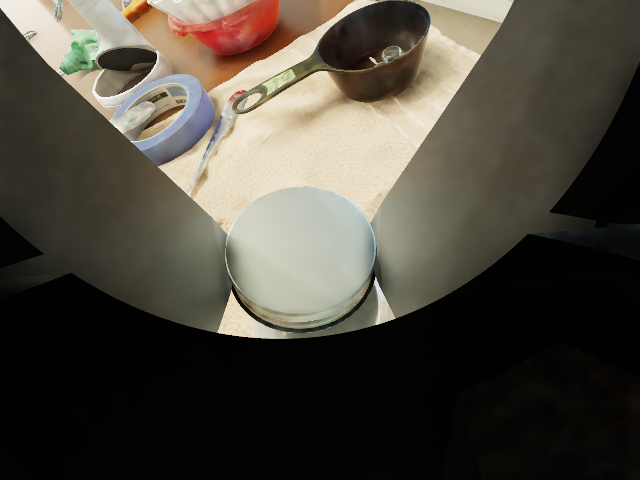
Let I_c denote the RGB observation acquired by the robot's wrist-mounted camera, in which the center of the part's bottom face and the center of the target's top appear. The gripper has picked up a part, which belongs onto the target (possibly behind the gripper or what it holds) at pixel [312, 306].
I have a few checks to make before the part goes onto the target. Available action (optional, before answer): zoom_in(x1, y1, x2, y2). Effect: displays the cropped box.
zoom_in(180, 120, 460, 400)
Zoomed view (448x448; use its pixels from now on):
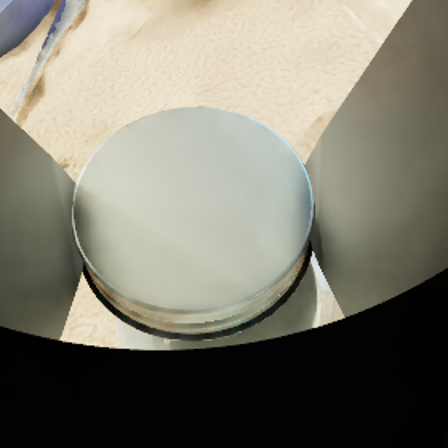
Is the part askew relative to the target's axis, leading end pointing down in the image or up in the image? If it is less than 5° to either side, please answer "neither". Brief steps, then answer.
Leading end at [195, 226]
10 mm back along its center line: [192, 198]
If it were straight, that would be at [177, 200]
The difference has a component of 1.5 px up in the image
At about 5.03 px/mm, that's 1.5 / 5.03 = 0.3 mm
Its top leans asin(0.3 / 10) = 2° that way, so its leading end points down in the image
Answer: neither
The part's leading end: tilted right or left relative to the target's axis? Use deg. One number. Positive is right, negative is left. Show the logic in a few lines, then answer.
Leading end at [195, 226]
10 mm back along its center line: [192, 198]
If it were straight, that would be at [177, 200]
The difference has a component of 14.8 px right
At about 5.57 px/mm, that's 14.8 / 5.57 = 2.7 mm
Its top leans asin(2.7 / 10) = 16° that way, so its leading end points left
Answer: -16
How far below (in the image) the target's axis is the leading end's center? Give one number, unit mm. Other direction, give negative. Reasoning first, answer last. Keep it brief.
Leading end at [195, 226], target at [211, 297]
Gap along the axis ≈ 6.2 mm
Pushed straight on, it lands at [205, 241]
Its miss has a component of 57.3 px up in the image
Scale that way ≈ 4.88 px/mm
Offset = 57.3 / 4.88 = 11.7 mm
Answer: -11.7
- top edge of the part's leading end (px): [198, 134]
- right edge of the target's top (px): [317, 286]
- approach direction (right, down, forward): [0.28, 0.50, 0.82]
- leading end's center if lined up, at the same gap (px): [201, 285]
